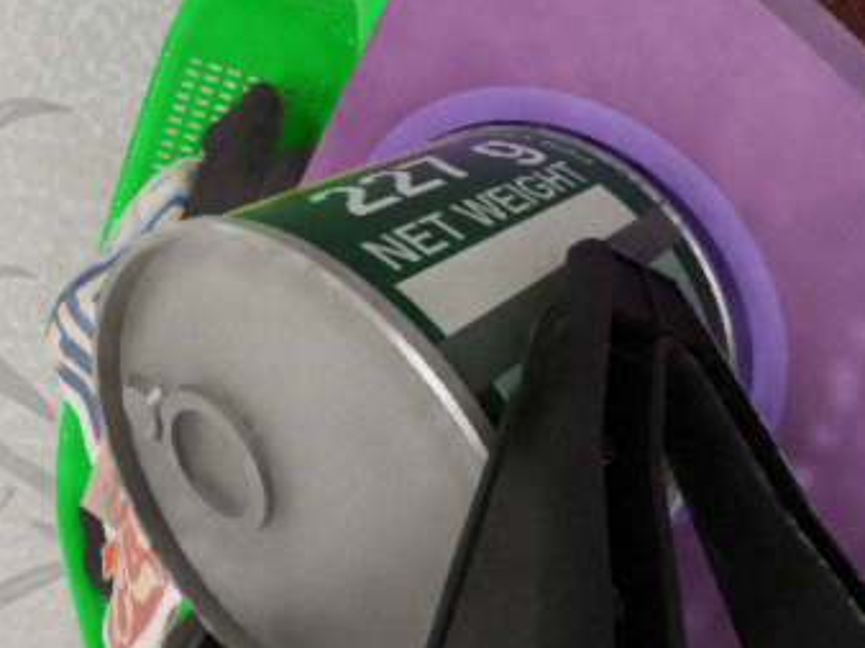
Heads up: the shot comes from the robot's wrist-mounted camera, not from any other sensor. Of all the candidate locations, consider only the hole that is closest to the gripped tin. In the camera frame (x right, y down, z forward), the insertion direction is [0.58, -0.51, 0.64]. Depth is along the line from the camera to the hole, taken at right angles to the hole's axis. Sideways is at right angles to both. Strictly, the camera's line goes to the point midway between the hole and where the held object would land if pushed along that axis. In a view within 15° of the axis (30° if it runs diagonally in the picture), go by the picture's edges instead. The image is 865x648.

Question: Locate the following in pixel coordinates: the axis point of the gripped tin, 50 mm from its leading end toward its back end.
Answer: (324, 490)

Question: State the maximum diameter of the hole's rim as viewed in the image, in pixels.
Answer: 436 px

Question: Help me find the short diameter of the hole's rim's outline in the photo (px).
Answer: 333 px

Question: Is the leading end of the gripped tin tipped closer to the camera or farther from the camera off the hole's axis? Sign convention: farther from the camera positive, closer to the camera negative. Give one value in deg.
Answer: 4

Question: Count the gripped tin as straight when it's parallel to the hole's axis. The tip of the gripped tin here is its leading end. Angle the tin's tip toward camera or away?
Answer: toward

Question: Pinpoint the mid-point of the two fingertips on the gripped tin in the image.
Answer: (433, 414)

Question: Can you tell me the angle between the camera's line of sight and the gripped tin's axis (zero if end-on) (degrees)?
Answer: 39 degrees

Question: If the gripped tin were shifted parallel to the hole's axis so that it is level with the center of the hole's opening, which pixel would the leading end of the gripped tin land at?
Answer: (549, 320)

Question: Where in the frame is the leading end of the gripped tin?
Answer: (526, 344)

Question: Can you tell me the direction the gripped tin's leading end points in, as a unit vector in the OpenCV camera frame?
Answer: [0.61, -0.40, 0.68]

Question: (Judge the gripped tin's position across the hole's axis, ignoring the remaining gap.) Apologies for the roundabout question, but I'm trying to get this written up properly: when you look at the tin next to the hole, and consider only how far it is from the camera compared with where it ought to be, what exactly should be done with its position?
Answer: Move it farther from the camera

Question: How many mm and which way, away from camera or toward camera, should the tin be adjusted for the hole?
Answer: 4 mm away from the camera.

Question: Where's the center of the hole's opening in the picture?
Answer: (539, 334)

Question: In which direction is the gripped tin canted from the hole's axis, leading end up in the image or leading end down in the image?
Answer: Down

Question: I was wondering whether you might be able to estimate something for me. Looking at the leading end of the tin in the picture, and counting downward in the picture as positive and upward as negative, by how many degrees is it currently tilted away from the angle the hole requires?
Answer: +6°

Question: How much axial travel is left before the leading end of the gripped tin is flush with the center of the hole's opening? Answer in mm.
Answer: 9 mm
